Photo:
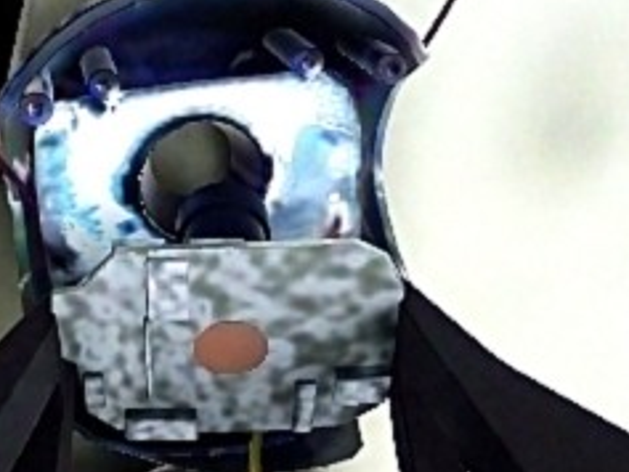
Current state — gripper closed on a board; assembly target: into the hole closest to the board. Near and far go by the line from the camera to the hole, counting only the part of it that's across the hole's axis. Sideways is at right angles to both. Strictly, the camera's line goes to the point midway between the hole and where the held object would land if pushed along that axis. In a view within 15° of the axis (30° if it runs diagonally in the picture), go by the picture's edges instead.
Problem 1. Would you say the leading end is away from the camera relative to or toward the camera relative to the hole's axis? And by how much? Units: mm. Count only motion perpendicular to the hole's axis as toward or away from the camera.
Away, 5.5 mm

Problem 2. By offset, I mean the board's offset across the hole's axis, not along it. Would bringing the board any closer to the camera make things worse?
No

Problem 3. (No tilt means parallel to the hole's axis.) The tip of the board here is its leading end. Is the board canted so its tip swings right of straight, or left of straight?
Right

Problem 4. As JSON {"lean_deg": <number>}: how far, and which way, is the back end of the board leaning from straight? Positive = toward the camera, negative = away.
{"lean_deg": -6}

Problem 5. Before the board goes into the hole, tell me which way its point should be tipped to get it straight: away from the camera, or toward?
Away

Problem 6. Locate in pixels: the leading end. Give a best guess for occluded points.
(222, 218)

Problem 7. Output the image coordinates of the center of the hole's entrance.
(205, 184)

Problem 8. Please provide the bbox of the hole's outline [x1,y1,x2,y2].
[139, 121, 269, 243]

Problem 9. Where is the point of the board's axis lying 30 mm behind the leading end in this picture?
(230, 333)

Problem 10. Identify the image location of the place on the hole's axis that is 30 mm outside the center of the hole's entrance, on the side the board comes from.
(245, 258)

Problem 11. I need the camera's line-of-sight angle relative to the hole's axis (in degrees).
25°

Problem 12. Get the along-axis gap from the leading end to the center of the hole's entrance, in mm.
4.4 mm

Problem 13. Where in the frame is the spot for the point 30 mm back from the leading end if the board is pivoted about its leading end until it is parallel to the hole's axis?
(267, 299)

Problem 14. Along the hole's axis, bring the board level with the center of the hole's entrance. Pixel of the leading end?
(217, 208)

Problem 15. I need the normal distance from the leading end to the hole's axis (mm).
5.5 mm
